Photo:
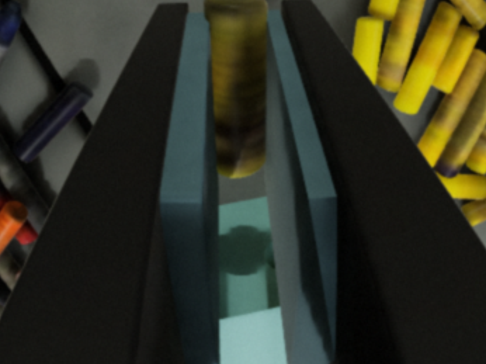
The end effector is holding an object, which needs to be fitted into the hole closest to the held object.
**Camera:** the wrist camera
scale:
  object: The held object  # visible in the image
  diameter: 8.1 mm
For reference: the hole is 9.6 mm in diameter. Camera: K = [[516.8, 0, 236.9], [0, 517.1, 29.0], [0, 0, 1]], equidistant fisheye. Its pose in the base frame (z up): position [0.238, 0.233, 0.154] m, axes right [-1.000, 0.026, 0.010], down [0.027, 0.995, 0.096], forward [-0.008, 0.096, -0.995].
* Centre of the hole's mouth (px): [288, 253]
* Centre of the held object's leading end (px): [239, 167]
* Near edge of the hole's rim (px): [289, 272]
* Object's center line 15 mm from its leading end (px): [238, 80]
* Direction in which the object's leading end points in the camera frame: [0.01, 0.92, 0.38]

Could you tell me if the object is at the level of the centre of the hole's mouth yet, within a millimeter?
No
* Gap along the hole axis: 29.2 mm
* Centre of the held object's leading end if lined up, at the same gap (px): [290, 135]
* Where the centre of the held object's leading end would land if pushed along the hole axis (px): [246, 285]
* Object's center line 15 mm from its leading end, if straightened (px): [234, 81]

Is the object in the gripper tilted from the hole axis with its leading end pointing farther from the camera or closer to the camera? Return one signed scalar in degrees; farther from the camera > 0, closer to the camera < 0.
-1

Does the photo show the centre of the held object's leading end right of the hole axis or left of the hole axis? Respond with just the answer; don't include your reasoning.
Left

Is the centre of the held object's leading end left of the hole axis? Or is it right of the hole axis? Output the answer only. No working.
Left

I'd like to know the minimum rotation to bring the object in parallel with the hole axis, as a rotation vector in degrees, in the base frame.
[-1, 1, 2]

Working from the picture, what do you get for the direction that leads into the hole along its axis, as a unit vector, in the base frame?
[-0.03, 0.95, -0.31]

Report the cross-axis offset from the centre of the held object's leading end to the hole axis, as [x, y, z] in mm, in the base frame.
[-8.6, -2.5, -7.2]

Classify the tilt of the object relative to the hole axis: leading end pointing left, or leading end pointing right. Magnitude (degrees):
2° left

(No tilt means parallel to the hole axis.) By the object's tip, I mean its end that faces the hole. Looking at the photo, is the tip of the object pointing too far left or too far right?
It's pointing too far left.

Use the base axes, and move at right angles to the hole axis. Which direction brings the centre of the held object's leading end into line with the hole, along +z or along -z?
-z

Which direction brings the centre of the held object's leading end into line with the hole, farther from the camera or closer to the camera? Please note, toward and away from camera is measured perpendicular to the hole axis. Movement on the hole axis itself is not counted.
Farther
